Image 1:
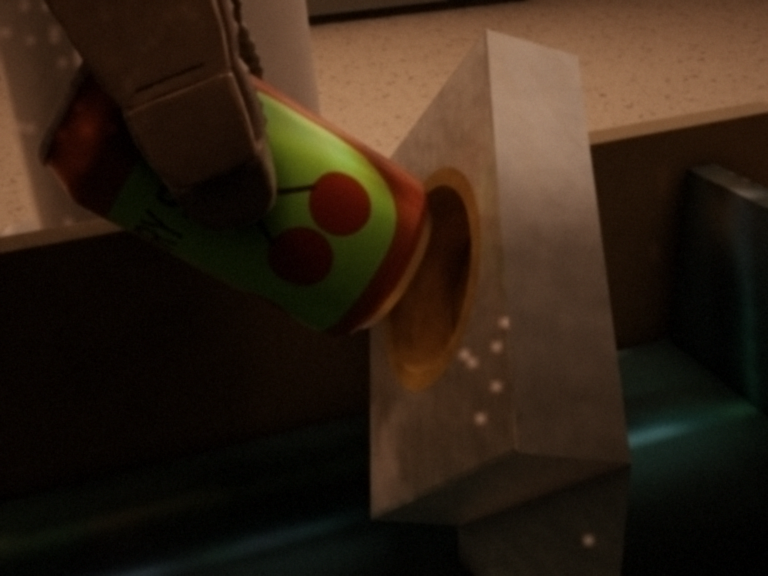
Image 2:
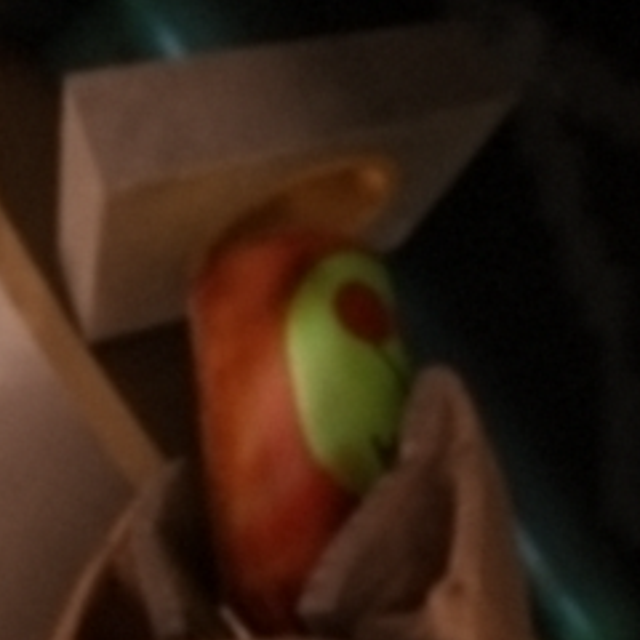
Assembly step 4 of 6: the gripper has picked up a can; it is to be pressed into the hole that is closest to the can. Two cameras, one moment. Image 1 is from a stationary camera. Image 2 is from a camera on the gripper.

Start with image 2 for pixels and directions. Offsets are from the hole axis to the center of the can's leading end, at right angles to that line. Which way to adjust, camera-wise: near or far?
Near.
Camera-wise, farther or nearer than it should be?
Farther
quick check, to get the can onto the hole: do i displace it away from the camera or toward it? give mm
toward the camera, 5.2 mm
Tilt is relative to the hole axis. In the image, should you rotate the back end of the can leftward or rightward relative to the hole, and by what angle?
Rightward, 13°
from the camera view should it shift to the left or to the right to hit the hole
to the right
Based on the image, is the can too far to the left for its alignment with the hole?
Yes
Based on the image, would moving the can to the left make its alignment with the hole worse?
Yes
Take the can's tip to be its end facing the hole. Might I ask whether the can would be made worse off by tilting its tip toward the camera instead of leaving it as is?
No
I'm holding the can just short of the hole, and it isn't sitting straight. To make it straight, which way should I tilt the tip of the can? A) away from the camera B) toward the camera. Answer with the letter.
B
